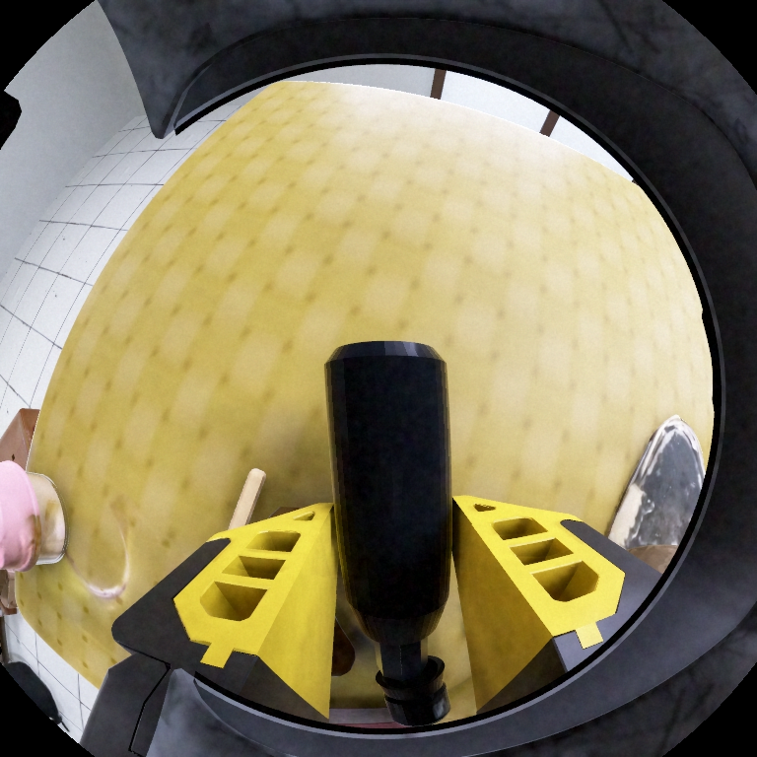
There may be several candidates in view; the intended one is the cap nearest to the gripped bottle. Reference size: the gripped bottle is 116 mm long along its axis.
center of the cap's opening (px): (410, 672)
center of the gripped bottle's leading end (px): (402, 663)
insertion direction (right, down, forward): [0.20, 0.94, -0.26]
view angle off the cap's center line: 54°
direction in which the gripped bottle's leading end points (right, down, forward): [0.06, 1.00, -0.03]
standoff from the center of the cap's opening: 4 mm
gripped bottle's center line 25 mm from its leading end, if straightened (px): (388, 612)
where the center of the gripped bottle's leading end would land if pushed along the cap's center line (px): (403, 670)
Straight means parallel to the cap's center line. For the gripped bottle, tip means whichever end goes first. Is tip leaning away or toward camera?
away
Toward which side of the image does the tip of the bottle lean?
Left
